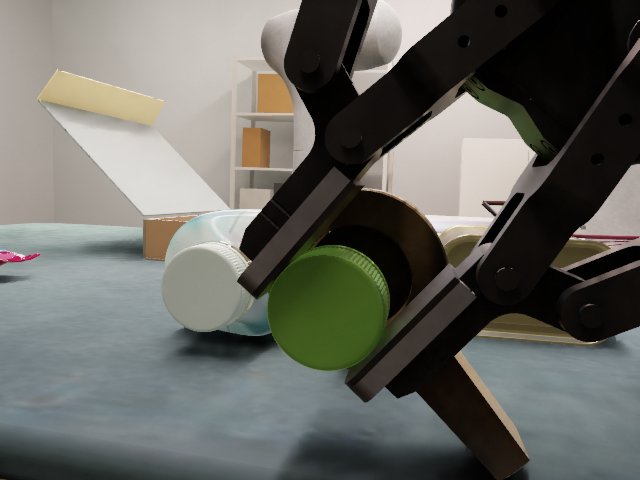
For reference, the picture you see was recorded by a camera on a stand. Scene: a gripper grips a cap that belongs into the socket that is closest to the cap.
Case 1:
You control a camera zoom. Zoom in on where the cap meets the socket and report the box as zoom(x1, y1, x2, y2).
zoom(220, 170, 460, 410)
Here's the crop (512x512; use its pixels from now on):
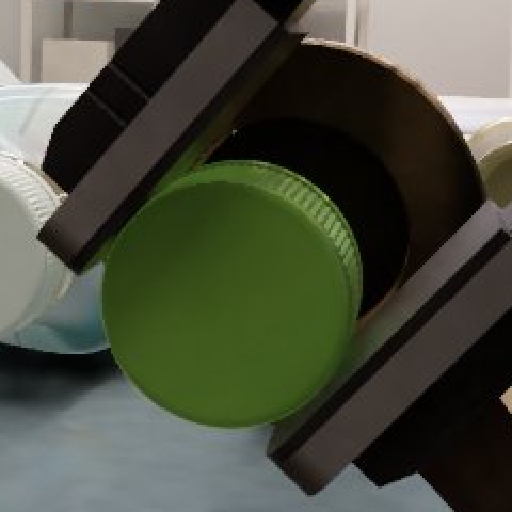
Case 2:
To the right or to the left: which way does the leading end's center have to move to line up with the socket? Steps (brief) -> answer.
Leading end at [243, 277], socket at [289, 236]
Gap along the axis ≈ 5.6 mm
Pushed straight in, it lands at [249, 269]
Its miss has a component of 39.8 px to the left
Scale that way ≈ 7.59 px/mm
Offset = 39.8 / 7.59 = 5.2 mm
So: Right
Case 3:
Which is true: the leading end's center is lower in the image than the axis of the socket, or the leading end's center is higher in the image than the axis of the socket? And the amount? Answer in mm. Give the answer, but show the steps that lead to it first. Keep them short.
Leading end at [243, 277], socket at [289, 236]
Gap along the axis ≈ 5.6 mm
Pushed straight in, it lands at [249, 269]
Its miss has a component of 34.6 px toward the bottom of the picture
Scale that way ≈ 7.55 px/mm
Offset = 34.6 / 7.55 = 4.6 mm
So: 4.6 mm lower
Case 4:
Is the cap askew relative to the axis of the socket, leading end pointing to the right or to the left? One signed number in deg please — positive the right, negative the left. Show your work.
Leading end at [243, 277]
10 mm back along its center line: [230, 295]
If it were straight, that would be at [230, 294]
The difference has a component of 0.1 px to the right
At about 8.34 px/mm, that's 0.1 / 8.34 = 0.0 mm
Its back end leans asin(0.0 / 10) = 0° that way
So: 0
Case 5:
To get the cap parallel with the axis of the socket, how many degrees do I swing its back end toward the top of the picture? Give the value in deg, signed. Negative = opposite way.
1
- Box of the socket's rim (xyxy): [173, 118, 409, 352]
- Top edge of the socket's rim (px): [289, 117]
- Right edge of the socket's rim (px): [409, 239]
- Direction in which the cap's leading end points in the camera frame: [0.17, -0.10, 0.98]
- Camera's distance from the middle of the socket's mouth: 15.5 cm
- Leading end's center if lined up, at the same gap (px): [284, 243]
